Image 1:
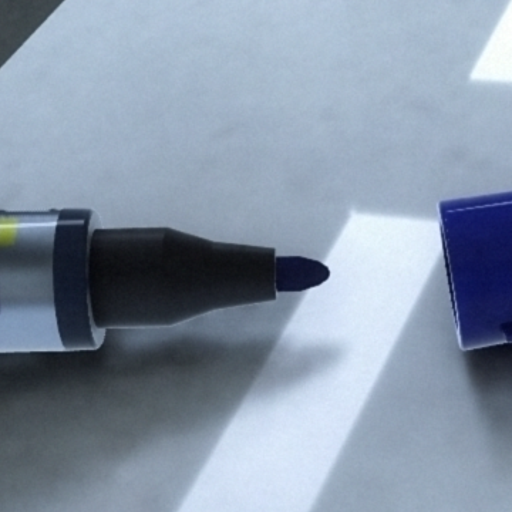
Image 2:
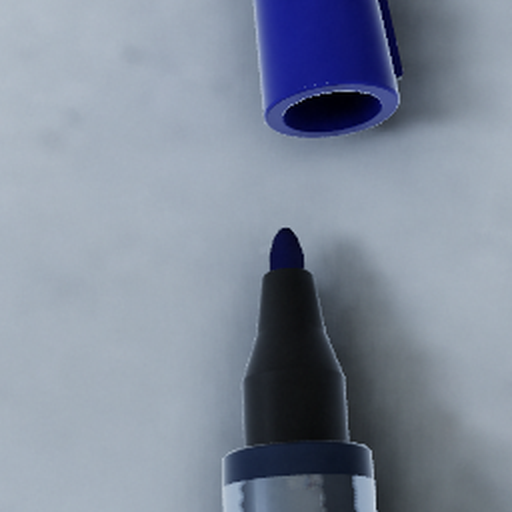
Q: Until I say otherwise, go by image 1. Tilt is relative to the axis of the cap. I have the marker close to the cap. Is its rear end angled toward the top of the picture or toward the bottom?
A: Top
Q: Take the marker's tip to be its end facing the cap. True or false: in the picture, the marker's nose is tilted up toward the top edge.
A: False
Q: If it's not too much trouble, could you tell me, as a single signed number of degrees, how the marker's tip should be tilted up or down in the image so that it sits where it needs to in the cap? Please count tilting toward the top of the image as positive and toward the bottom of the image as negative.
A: +8°
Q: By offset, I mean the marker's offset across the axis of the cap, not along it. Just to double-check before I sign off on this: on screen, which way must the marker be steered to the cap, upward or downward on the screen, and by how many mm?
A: Downward, 2.8 mm
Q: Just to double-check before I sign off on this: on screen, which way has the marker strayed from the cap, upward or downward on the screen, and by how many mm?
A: Upward, 2.8 mm
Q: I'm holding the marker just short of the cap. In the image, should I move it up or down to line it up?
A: down
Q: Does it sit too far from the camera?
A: Yes.
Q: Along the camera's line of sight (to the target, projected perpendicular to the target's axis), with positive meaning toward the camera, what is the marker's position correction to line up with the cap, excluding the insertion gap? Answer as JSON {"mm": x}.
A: {"mm": 8.3}
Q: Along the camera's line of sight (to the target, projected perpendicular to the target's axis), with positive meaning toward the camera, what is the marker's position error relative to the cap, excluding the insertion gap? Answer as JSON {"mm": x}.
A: {"mm": -8.3}
